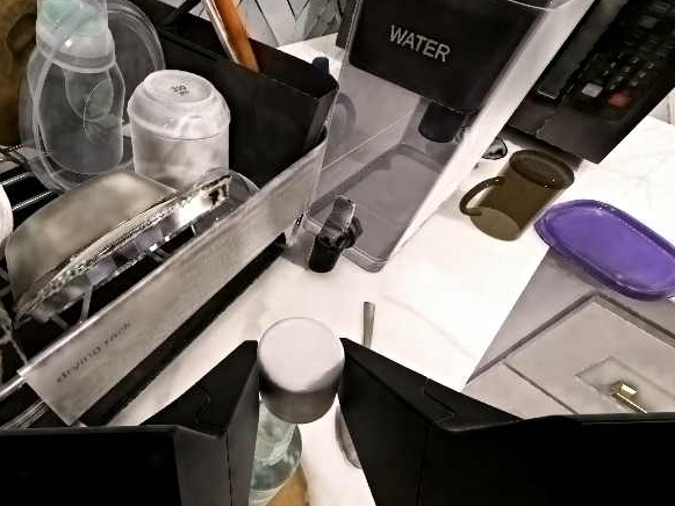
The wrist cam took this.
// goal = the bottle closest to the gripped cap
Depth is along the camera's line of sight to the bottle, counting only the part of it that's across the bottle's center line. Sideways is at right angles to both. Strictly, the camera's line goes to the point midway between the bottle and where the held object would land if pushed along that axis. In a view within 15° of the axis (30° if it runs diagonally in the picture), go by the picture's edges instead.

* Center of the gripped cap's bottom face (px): (297, 386)
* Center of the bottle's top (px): (272, 422)
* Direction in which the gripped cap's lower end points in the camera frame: [0.05, 0.63, 0.77]
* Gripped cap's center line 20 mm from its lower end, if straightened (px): (313, 355)
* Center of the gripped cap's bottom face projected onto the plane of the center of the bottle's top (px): (277, 422)
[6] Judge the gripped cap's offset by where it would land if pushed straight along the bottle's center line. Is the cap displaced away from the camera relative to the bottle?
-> Yes
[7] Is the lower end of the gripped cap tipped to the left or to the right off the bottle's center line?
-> Right
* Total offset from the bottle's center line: 1.8 mm
